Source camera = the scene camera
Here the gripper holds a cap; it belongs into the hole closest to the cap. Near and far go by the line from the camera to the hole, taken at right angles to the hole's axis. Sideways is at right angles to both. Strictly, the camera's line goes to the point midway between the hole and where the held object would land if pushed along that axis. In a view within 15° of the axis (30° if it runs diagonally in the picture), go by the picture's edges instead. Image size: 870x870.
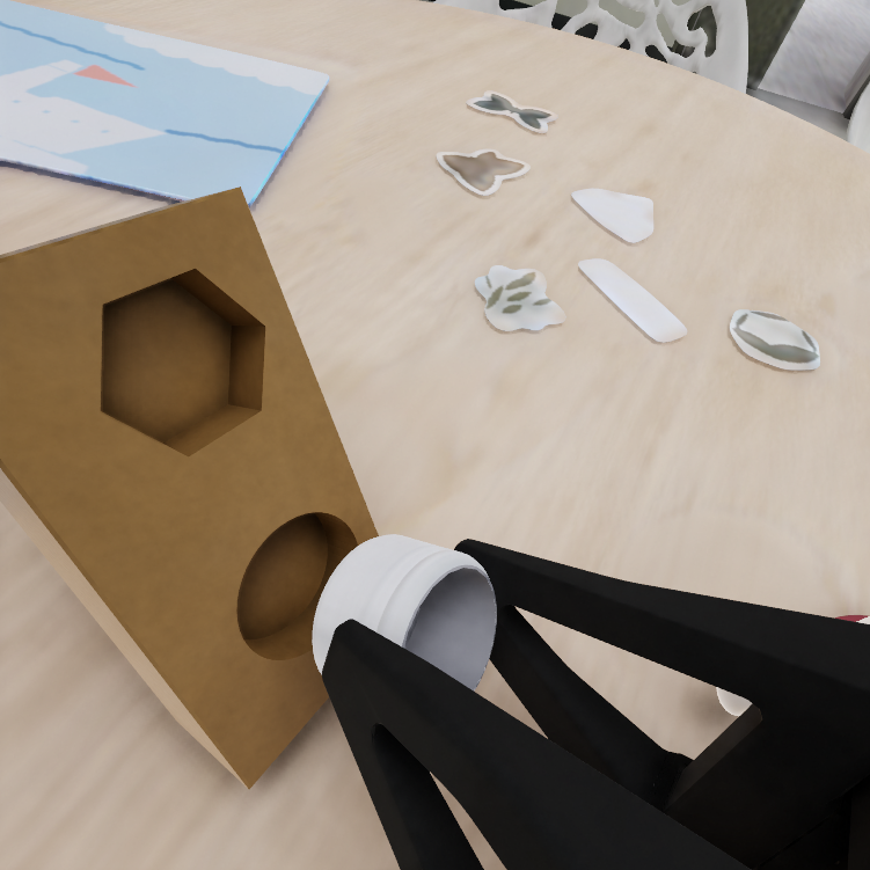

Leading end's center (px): (370, 610)
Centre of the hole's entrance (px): (304, 585)
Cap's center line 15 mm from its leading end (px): (425, 632)
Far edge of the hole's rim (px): (349, 606)
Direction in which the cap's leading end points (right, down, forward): [-0.78, -0.08, 0.62]
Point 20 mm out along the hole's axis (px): (363, 613)

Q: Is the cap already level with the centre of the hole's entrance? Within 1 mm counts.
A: No
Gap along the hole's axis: 24 mm
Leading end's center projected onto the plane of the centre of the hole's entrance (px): (300, 576)
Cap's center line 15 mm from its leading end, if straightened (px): (425, 636)

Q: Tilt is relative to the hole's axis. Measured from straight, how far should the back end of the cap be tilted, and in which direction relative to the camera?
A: 2°, away from the camera

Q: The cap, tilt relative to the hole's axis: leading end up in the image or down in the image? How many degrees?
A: 2° down

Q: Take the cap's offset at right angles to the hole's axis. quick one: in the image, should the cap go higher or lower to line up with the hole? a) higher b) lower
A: b

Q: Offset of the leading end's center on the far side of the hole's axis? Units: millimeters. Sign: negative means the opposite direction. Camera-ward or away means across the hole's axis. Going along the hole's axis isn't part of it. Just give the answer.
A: -2

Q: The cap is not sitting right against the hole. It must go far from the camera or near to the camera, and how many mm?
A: Far from the camera, by 2 mm.
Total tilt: 3°
